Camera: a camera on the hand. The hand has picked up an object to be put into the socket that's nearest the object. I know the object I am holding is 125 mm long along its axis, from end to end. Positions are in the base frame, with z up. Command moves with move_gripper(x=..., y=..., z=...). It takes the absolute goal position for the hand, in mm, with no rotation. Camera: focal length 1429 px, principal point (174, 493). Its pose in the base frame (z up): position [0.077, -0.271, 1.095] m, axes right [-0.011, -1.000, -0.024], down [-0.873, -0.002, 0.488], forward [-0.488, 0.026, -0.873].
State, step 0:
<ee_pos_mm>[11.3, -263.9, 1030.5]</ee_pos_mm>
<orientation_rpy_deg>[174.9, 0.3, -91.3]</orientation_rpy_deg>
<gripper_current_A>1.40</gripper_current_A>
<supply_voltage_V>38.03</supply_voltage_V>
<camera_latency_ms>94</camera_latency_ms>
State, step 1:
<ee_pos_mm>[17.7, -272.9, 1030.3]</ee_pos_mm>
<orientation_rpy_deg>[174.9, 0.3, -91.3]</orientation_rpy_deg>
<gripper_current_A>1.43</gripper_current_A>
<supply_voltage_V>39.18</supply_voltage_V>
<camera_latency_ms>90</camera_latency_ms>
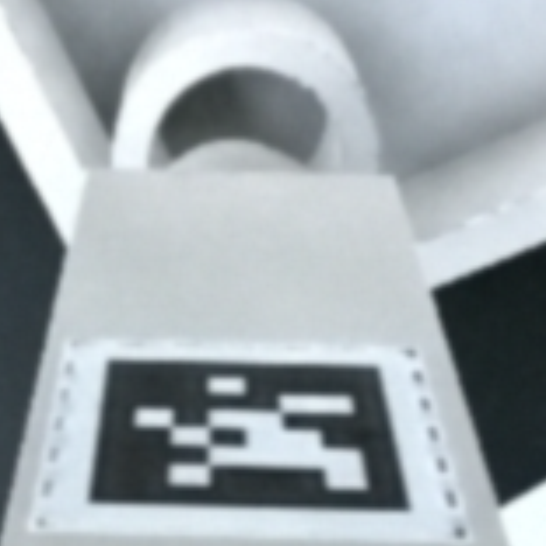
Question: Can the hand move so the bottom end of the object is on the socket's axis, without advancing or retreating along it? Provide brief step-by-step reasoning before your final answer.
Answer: Now at [17.7, -272.9, 1030.3]
Move by [3.3, -1.8, 0.0]
x: 17.7 + 3.3 = 21.0
y: -272.9 - 1.8 = -274.7
z: 1030.3 + 0.0 = 1030.3
Answer: move_gripper(x=21.0, y=-274.7, z=1030.3)
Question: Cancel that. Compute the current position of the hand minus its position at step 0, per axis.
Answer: [6.4, -9.0, -0.2]
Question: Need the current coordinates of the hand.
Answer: [17.7, -272.9, 1030.3]
